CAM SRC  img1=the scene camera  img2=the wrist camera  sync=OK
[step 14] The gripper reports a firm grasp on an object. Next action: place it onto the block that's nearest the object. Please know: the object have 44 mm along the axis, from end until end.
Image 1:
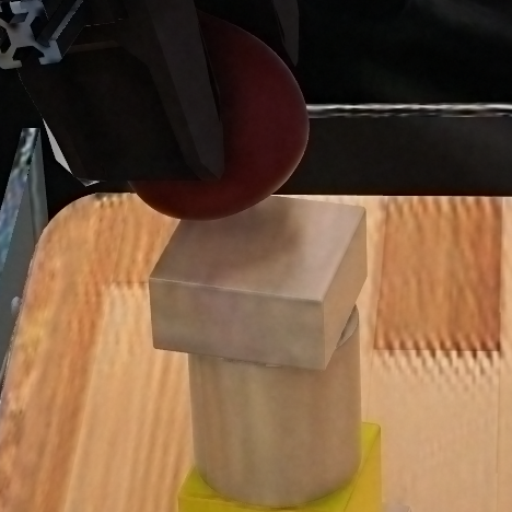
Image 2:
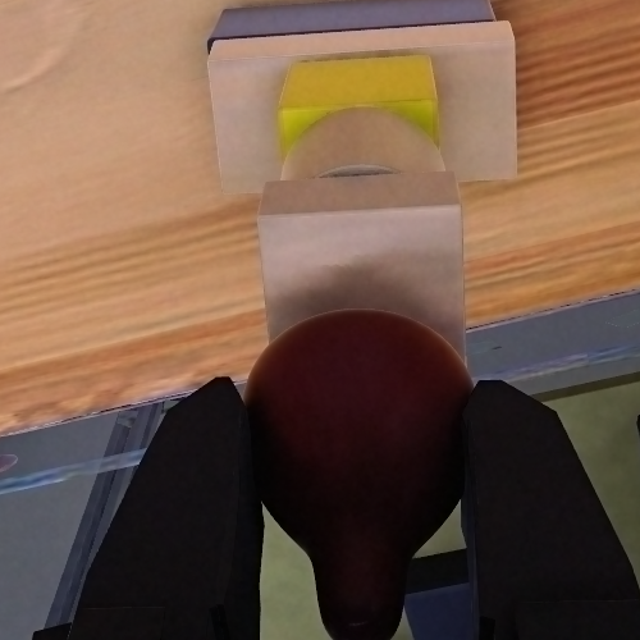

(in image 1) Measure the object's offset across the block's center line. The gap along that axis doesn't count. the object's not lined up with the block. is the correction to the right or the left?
to the right

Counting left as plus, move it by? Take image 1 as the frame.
-3 mm

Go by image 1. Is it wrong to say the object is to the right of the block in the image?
Yes

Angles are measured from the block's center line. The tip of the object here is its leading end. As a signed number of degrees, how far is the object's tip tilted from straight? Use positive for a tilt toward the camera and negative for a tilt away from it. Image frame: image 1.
+7.6°

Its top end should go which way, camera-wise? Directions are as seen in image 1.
Toward the camera.

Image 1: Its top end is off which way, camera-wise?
Away from the camera.

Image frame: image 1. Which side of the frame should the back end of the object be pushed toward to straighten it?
Right

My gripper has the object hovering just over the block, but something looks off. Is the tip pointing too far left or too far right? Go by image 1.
Too far right.

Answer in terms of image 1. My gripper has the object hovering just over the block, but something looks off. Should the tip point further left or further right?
Further left.

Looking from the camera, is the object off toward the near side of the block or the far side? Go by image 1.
Far side

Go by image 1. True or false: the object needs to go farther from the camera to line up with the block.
False

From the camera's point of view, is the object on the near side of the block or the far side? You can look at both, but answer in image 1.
The far side.
